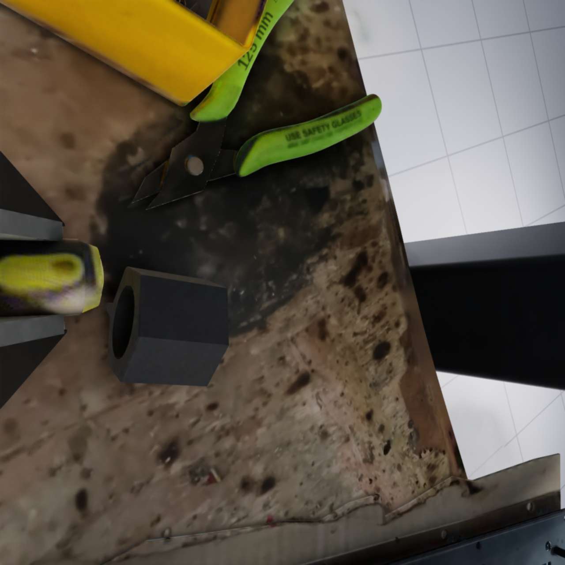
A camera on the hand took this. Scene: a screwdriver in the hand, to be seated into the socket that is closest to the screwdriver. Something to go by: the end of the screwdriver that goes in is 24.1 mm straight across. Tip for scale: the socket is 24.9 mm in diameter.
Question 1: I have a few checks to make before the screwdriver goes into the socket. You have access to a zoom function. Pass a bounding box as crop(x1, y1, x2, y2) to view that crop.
crop(0, 140, 280, 420)
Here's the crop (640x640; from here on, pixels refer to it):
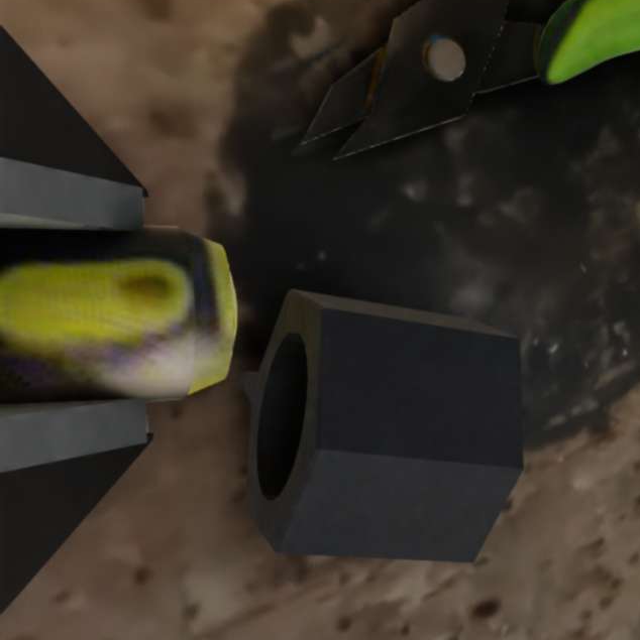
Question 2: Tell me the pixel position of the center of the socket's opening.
(280, 414)
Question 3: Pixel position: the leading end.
(232, 311)
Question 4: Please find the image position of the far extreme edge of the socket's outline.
(260, 409)
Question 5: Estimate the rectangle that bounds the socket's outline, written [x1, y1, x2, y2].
[256, 330, 307, 500]
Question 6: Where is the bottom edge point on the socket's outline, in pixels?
(267, 500)
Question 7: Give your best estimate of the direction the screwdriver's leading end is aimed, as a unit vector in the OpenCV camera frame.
[0.87, -0.03, 0.49]
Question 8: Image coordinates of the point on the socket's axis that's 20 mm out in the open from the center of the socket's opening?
(134, 398)
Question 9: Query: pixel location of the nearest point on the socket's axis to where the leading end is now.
(211, 407)
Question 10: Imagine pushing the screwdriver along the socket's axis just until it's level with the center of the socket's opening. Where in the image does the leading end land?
(301, 322)
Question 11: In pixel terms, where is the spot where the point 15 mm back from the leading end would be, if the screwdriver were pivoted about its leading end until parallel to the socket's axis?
(116, 294)
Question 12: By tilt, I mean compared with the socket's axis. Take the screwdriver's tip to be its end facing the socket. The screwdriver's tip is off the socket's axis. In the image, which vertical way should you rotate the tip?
Down
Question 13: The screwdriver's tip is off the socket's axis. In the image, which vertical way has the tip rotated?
Up
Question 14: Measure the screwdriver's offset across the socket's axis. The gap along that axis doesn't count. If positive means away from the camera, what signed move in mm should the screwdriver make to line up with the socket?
+3.7 mm
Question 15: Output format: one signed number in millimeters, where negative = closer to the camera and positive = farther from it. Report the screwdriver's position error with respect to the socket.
-3.7
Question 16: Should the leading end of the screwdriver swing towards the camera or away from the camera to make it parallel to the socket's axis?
away
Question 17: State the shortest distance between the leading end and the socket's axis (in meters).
0.0142
